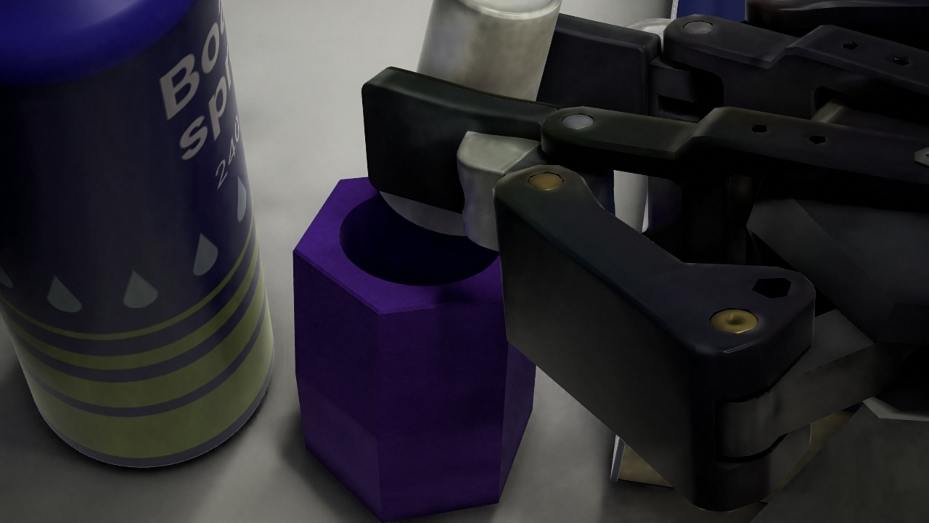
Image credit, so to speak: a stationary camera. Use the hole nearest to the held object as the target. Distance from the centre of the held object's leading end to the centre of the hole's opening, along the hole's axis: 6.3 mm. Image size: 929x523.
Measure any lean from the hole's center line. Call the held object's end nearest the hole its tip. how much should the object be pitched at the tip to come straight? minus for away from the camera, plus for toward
+6.0°
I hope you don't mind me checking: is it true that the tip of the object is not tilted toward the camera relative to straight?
Yes
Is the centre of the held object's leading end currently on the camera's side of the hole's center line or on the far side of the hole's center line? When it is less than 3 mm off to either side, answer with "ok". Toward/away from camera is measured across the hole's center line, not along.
Far side
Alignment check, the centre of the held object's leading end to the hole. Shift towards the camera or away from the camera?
Towards
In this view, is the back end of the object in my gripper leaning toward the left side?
No
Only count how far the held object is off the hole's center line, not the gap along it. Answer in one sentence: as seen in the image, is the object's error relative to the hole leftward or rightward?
Its error is rightward.
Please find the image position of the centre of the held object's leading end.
(451, 184)
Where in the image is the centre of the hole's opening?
(421, 235)
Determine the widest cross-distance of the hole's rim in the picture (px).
164 px
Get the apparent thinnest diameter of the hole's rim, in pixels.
97 px
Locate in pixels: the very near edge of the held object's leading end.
(448, 236)
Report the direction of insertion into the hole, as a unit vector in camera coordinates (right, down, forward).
[-0.04, 0.80, 0.60]
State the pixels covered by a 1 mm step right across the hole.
5.4
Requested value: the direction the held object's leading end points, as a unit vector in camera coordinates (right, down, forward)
[-0.19, 0.72, 0.67]
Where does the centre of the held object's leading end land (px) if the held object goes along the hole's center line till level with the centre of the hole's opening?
(450, 211)
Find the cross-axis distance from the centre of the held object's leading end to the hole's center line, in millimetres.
9.3 mm
